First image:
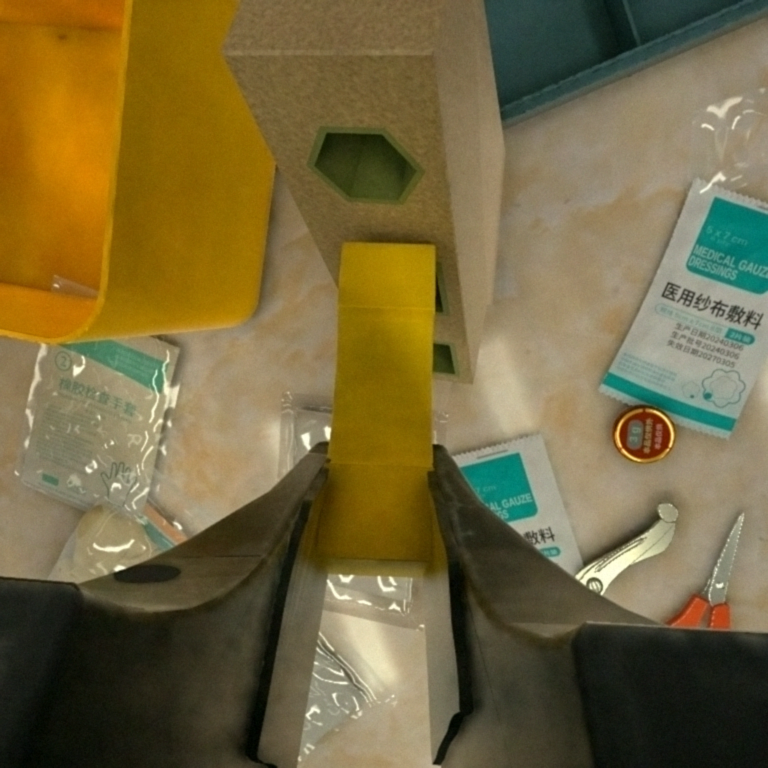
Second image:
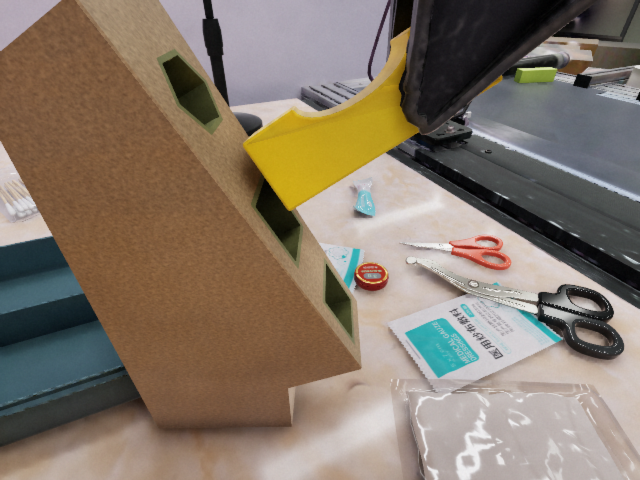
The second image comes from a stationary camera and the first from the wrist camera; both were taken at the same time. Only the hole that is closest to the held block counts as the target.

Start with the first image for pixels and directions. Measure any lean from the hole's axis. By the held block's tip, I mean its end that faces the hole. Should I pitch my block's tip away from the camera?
No.
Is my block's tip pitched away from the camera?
Yes.
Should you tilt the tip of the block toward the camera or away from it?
toward
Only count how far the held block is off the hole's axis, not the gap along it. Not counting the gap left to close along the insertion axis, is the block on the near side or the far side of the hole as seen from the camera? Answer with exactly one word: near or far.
near
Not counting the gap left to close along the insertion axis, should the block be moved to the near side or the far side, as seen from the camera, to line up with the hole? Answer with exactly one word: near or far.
far
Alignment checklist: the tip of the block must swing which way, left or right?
right
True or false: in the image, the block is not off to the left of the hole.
False
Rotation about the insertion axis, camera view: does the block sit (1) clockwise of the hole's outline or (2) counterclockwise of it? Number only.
1
